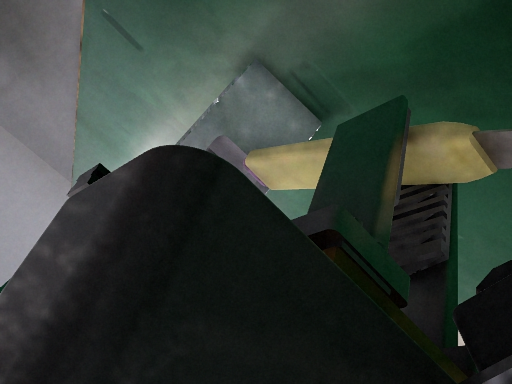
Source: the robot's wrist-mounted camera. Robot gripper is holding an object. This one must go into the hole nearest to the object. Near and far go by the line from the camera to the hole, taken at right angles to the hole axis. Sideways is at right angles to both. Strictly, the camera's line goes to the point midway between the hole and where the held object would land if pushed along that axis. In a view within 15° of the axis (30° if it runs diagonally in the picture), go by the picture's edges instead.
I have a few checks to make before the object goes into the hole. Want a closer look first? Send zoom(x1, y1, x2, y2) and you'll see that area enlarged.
zoom(170, 70, 350, 250)
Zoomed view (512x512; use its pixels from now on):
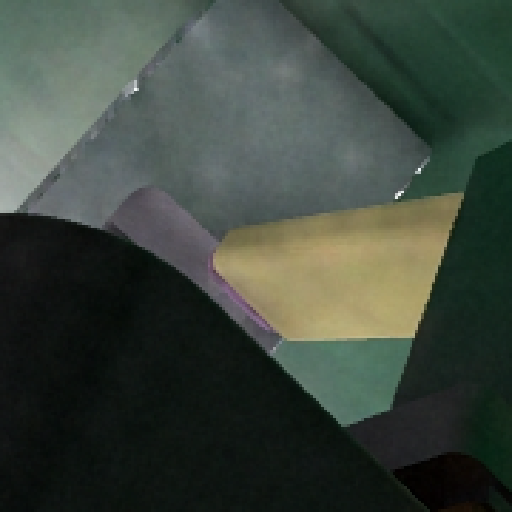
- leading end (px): (242, 287)
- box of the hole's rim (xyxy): [99, 186, 258, 343]
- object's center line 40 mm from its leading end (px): (417, 271)
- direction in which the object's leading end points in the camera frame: [-0.55, 0.02, 0.83]
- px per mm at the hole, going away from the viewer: 6.5
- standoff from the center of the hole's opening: 3.0 mm
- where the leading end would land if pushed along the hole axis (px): (236, 289)
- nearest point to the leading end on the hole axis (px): (185, 262)
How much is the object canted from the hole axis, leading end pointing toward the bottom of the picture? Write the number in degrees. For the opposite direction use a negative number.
-9
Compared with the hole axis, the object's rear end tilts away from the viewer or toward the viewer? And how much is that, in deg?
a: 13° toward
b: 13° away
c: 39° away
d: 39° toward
b
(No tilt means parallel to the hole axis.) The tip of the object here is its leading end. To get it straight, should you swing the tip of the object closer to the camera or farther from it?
farther
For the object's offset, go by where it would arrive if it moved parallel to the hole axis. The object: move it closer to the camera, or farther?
Closer
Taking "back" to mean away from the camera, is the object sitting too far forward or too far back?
too far back
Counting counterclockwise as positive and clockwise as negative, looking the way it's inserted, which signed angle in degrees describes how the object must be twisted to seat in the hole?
-3°
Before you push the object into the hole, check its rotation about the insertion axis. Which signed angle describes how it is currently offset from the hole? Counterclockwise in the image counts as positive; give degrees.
+3°
